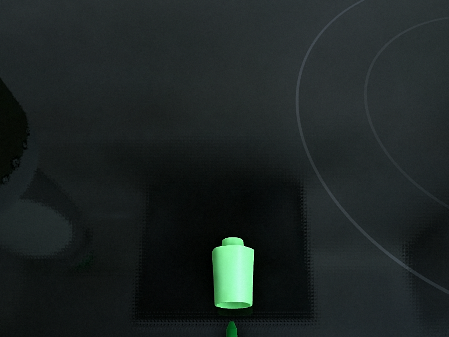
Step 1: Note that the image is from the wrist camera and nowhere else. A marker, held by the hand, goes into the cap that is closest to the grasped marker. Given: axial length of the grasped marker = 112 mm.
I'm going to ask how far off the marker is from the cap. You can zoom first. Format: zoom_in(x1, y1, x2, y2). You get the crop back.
zoom_in(160, 237, 260, 337)
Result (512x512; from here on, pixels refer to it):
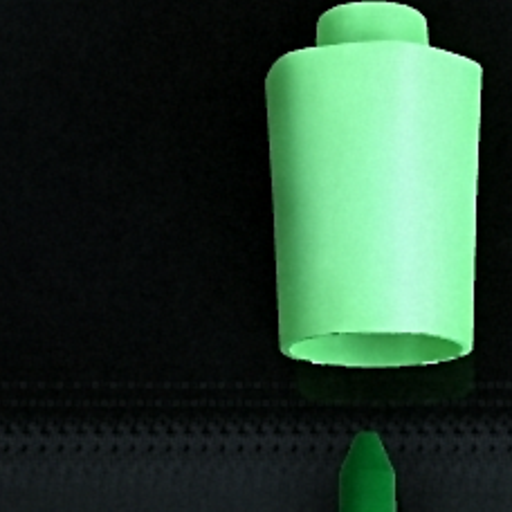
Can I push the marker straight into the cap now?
Yes. It's lined up and straight, so guide it straight in.
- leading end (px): (367, 432)
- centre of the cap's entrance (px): (376, 350)
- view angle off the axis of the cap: 80 deg
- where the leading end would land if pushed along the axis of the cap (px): (366, 345)
